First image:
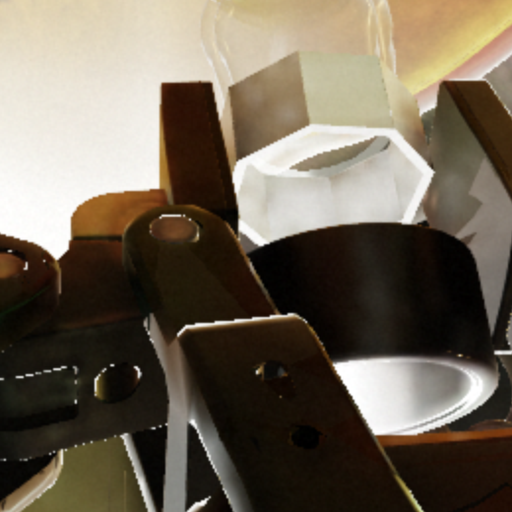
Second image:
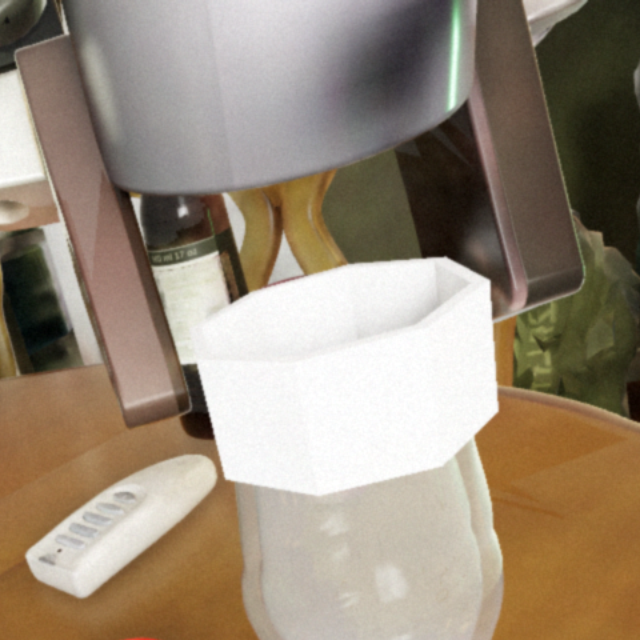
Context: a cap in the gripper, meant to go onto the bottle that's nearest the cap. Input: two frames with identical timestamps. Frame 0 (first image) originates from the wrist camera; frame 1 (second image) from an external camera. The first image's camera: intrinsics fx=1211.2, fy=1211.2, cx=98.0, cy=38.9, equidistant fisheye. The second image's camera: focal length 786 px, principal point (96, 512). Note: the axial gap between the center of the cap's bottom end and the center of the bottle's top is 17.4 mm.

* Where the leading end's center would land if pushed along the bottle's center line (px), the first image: (325, 178)
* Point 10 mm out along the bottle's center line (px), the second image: (309, 207)
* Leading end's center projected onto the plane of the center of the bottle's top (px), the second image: (307, 302)
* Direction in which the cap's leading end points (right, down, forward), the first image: [-0.02, -0.80, 0.59]
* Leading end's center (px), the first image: (341, 282)
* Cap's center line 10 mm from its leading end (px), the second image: (264, 13)
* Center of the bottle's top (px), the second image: (325, 306)

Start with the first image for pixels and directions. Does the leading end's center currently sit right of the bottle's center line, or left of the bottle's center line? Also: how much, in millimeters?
0.1 mm left
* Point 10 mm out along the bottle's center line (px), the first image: (337, 251)

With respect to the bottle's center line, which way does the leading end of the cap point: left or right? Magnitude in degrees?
1.2 degrees right
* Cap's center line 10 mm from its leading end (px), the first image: (350, 354)
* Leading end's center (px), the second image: (277, 130)

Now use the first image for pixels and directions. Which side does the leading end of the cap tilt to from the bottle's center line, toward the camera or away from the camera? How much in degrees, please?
9.4 degrees toward

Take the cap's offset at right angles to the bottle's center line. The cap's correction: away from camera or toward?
Away from the camera.

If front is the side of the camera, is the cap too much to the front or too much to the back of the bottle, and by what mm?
Too much to the front, 3.5 mm.
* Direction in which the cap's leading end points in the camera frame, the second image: [0.25, 0.77, 0.58]
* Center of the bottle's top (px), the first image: (328, 193)

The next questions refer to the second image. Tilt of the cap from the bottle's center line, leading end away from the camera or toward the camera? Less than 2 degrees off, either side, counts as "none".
Away

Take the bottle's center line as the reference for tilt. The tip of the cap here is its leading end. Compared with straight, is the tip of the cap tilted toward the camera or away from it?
The tip is tilted 8.9° away from the camera.
